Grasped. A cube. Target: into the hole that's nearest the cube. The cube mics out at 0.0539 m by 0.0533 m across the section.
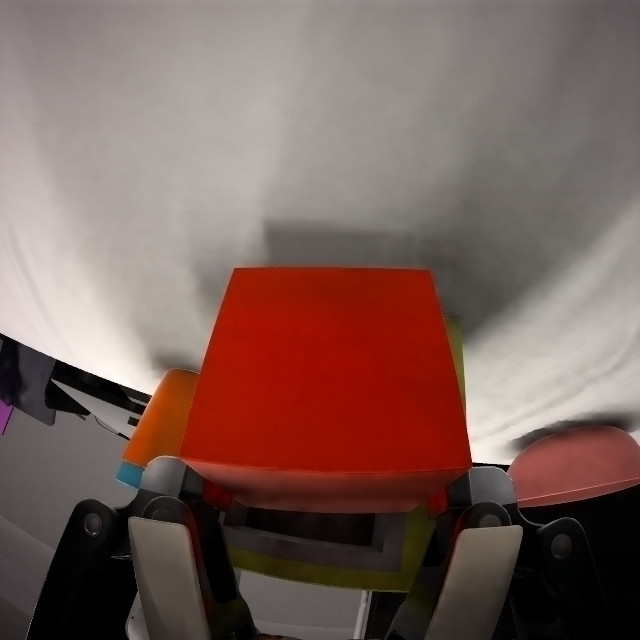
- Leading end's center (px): (329, 438)
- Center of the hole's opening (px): (313, 468)
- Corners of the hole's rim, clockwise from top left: (255, 389), (396, 407), (382, 553), (222, 526)
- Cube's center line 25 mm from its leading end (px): (329, 407)
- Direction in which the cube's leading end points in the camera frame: [0.03, 0.66, 0.75]
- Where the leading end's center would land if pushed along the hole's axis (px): (329, 440)
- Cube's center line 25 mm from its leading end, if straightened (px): (329, 416)
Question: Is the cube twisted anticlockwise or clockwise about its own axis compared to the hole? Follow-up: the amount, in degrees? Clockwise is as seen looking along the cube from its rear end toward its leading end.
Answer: 6 degrees anticlockwise
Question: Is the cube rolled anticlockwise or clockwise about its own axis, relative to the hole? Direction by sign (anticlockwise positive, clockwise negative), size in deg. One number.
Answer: 6
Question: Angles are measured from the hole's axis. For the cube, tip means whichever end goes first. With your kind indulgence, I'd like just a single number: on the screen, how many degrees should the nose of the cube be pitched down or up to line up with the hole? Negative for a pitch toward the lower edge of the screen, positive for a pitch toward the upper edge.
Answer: +6°
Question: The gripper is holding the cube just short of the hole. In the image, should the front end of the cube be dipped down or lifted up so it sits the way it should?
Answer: up
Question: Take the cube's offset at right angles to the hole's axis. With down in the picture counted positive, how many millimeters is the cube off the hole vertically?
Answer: -10.5 mm
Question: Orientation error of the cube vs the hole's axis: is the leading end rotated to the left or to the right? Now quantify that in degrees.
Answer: 0 degrees
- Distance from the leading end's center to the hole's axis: 12.0 mm
